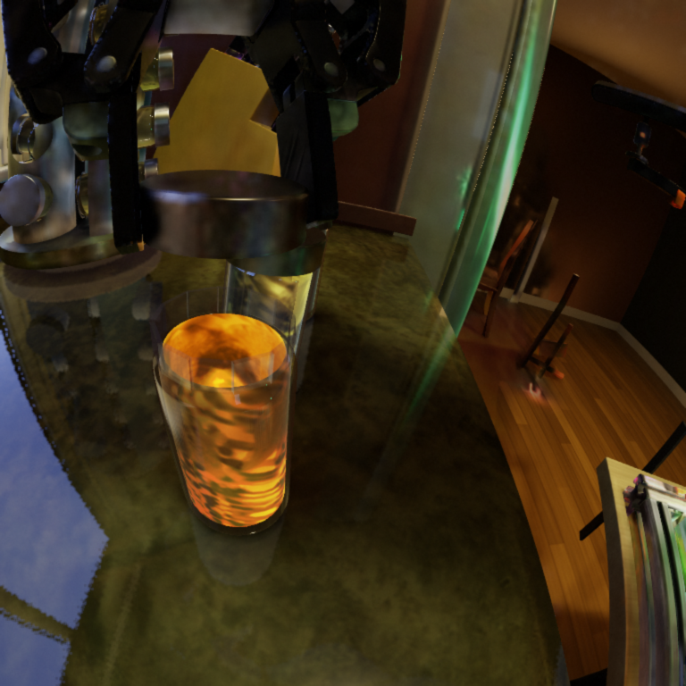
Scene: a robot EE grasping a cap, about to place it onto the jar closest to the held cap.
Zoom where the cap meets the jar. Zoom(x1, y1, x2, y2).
zoom(30, 130, 320, 420)
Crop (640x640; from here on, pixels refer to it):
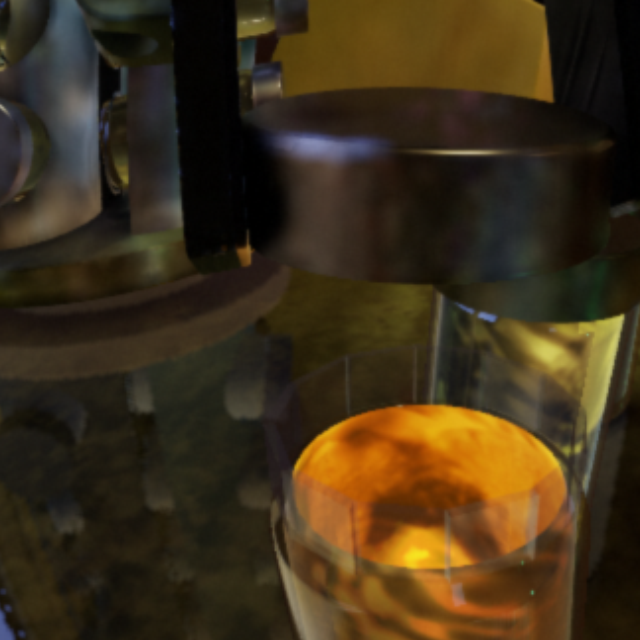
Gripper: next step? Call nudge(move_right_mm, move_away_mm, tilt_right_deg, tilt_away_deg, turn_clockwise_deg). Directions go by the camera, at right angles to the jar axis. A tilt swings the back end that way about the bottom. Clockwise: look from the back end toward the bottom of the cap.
nudge(1.5, -11.4, 1, 0, 0)
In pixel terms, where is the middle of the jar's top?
(427, 413)
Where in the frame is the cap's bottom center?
(425, 216)
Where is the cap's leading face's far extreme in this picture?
(429, 172)
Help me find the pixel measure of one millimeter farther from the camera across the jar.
4.3
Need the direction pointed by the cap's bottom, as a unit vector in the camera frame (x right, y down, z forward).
[-0.18, 0.82, 0.54]
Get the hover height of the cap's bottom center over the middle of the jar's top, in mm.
20.9
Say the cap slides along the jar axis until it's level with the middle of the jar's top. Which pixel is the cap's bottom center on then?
(417, 369)
